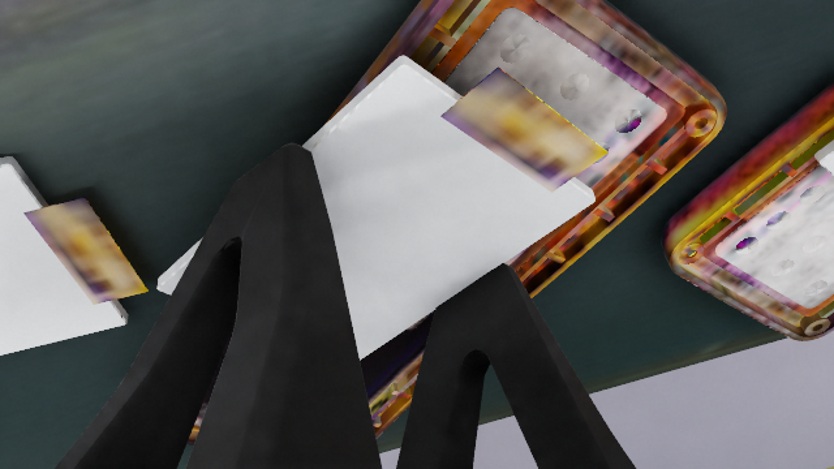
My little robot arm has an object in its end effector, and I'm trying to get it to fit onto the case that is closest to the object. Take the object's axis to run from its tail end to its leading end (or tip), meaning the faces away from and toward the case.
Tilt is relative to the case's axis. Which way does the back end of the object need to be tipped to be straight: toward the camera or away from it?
The back end needs to be tipped toward the camera.
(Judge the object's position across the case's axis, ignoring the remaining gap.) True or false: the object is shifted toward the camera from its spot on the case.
True
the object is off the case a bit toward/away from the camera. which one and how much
toward, 20 mm
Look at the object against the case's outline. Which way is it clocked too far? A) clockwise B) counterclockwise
A
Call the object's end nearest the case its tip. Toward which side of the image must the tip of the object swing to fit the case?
Left
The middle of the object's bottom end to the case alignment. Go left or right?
right
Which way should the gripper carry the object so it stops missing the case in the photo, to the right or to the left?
It should carry it to the right.
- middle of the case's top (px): (387, 284)
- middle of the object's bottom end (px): (371, 234)
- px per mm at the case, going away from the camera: 3.7
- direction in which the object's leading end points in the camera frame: [-0.11, -0.76, 0.64]
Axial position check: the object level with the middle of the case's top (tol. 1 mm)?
no
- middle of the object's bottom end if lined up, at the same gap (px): (392, 312)
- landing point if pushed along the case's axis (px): (366, 205)
